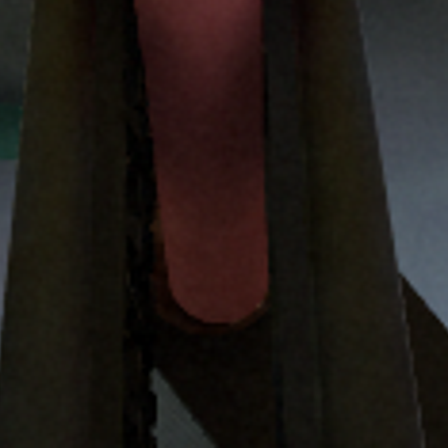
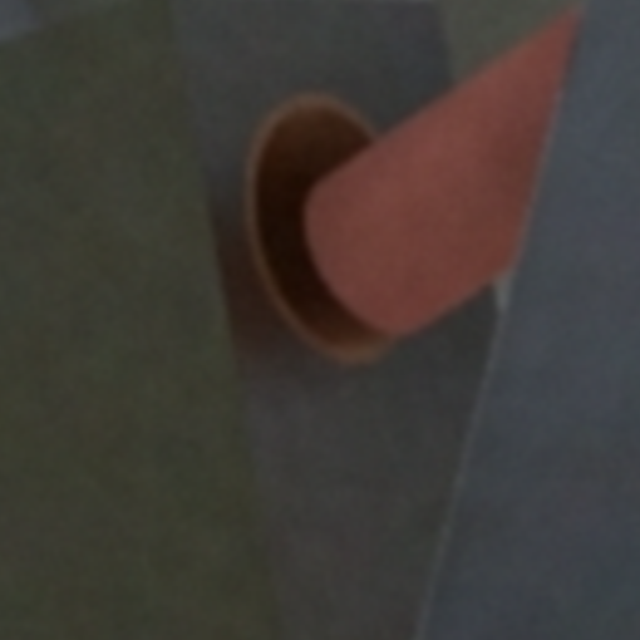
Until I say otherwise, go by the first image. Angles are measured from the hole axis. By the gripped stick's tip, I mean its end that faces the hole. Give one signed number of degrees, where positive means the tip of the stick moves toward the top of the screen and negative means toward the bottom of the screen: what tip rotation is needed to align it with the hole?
11
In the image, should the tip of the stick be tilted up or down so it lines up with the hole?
up
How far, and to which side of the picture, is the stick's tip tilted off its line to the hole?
11° to the right
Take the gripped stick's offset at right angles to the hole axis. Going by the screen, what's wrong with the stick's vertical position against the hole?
It's low
